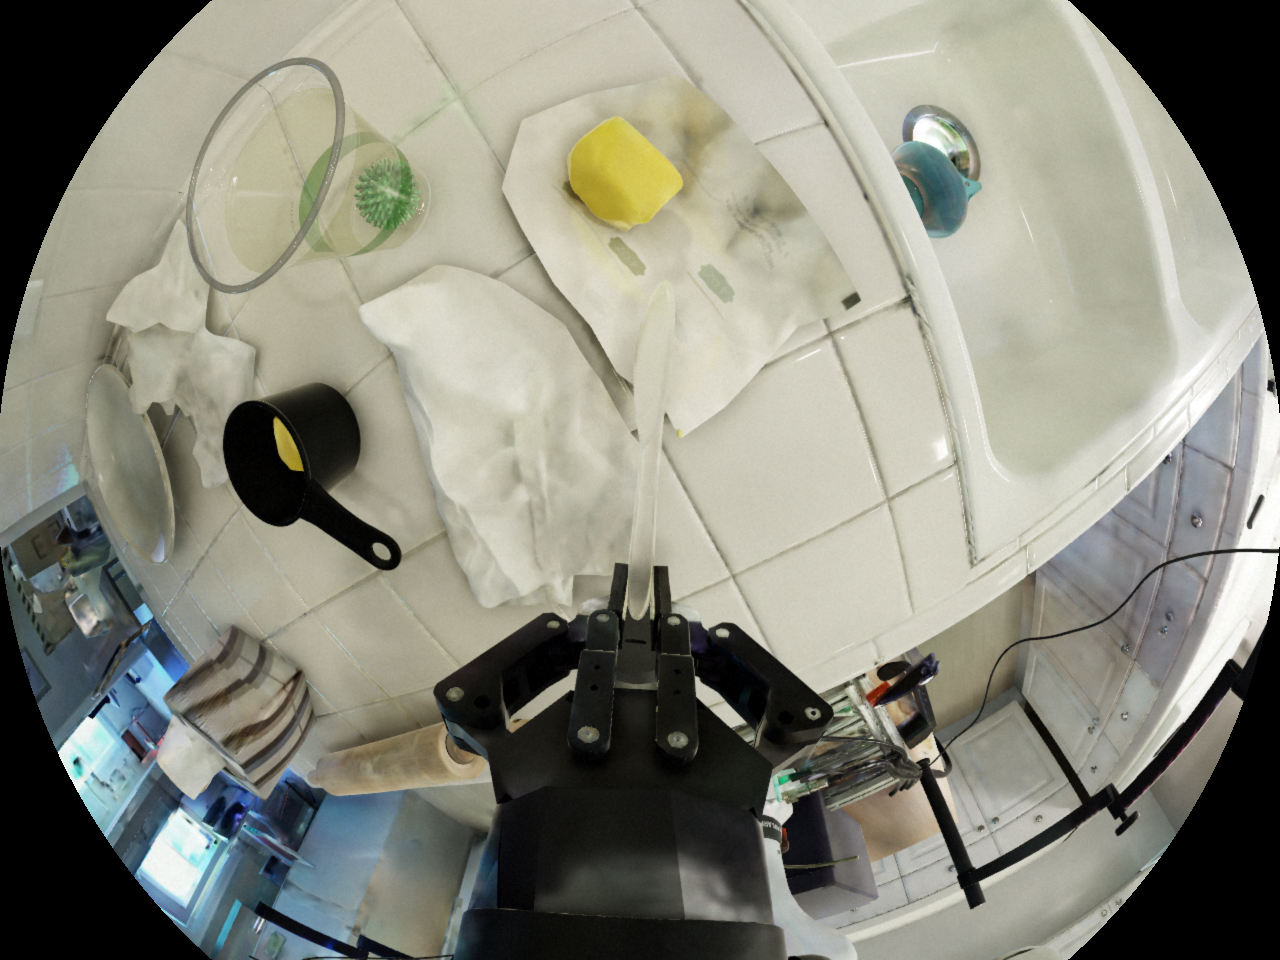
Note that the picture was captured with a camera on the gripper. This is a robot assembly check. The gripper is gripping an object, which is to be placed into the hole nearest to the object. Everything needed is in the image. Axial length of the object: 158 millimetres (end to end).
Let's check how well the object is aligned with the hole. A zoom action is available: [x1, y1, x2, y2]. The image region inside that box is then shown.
[560, 560, 710, 710]
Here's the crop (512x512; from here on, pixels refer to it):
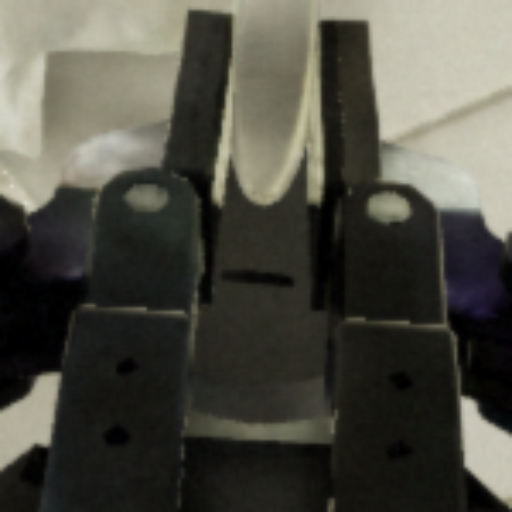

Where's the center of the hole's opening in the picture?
(257, 277)

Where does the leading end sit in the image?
(261, 202)

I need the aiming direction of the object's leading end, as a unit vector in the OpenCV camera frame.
[-0.07, 0.93, 0.35]

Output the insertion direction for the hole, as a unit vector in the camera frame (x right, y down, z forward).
[-0.05, 0.93, 0.38]

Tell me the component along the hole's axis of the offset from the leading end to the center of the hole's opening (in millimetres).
19

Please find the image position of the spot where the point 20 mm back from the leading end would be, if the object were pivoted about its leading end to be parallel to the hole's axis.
(268, 94)

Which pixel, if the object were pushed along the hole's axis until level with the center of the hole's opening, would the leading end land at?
(255, 294)

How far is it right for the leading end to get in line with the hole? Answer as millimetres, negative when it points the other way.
0

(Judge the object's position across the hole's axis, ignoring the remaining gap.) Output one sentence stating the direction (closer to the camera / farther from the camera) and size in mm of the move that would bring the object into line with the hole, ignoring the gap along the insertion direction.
Move it 4 mm farther from the camera.

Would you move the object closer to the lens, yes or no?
No

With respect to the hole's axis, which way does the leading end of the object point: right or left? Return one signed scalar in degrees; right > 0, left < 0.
-1
